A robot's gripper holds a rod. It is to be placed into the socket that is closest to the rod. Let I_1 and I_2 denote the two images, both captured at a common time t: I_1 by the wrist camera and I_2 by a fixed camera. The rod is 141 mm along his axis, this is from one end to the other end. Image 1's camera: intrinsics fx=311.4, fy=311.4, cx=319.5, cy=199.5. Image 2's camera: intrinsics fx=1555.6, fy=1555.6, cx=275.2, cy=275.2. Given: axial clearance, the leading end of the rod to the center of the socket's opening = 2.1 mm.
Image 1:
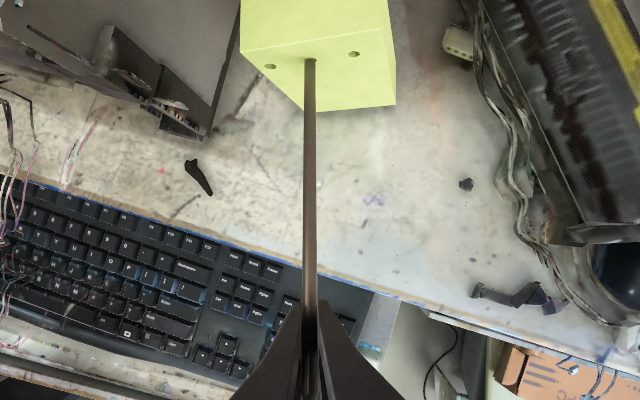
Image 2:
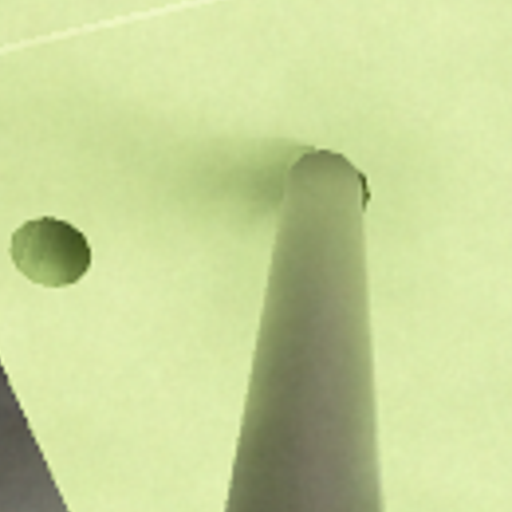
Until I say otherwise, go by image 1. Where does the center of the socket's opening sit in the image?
(310, 60)

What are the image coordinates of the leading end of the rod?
(309, 63)

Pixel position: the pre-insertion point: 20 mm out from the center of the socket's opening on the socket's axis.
(310, 100)

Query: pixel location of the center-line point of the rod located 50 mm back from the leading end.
(309, 153)

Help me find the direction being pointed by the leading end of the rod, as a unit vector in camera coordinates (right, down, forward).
[-0.01, -0.94, 0.35]

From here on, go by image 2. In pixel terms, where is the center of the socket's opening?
(326, 193)

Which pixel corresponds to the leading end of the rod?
(323, 188)

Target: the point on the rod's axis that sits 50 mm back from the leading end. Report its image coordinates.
(309, 428)

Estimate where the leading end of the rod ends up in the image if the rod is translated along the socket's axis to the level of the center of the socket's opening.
(324, 173)

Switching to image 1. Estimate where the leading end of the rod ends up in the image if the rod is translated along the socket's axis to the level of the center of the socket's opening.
(309, 58)

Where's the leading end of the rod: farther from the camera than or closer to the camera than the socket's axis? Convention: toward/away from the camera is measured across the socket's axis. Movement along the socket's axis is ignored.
closer

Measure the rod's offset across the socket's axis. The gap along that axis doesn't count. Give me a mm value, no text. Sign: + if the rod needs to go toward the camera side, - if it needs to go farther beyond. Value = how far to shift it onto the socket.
-1.7

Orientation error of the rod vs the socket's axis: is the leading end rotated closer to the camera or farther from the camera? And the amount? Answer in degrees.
farther, 18°

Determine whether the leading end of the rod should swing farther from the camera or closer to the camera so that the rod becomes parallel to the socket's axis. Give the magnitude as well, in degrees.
closer, 18°

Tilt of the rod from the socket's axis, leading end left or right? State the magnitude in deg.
0°

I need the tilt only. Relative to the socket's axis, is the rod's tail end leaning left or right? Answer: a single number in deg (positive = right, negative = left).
0
